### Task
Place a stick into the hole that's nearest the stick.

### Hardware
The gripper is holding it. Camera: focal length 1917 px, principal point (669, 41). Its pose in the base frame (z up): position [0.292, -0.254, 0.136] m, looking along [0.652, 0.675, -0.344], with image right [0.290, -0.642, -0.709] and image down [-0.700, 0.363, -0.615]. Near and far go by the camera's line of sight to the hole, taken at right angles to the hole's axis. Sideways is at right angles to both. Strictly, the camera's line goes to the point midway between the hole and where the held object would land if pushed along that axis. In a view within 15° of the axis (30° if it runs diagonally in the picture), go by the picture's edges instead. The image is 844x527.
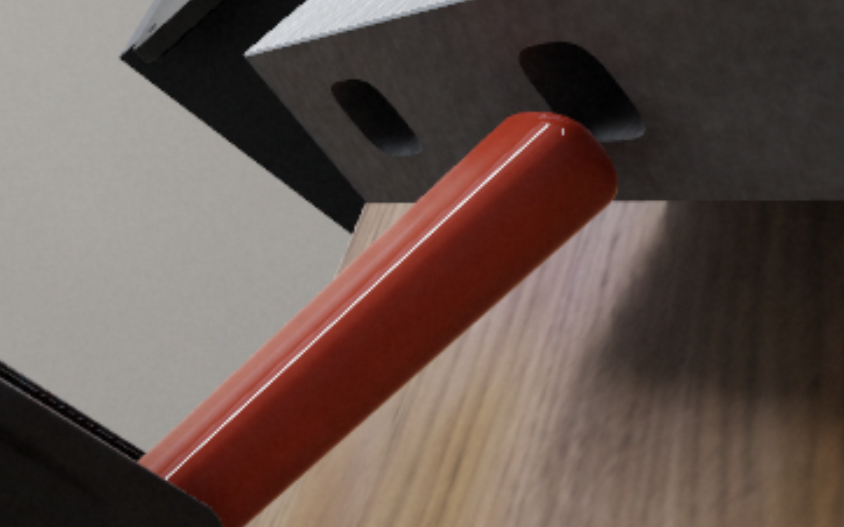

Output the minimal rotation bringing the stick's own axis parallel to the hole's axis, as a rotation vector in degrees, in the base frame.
[1, 0, 5]
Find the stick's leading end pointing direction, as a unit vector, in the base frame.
[0.87, -0.46, -0.21]
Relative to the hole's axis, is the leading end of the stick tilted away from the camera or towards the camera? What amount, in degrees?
towards, 5°
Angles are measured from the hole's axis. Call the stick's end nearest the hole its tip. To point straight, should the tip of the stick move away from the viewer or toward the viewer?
away
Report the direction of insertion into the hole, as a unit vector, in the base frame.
[0.90, -0.38, -0.22]
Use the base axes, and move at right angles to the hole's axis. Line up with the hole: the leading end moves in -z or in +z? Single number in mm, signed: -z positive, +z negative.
-4.0
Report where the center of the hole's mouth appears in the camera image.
(580, 92)
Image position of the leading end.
(579, 140)
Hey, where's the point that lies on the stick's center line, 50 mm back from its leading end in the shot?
(254, 442)
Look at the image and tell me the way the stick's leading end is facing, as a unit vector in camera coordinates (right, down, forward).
[0.69, -0.64, 0.33]
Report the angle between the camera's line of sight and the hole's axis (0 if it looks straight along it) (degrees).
69°
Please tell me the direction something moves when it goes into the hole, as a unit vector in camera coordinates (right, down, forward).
[0.66, -0.63, 0.41]
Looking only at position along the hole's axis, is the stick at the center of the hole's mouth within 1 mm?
no
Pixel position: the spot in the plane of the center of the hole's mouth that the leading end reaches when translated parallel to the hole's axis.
(601, 118)
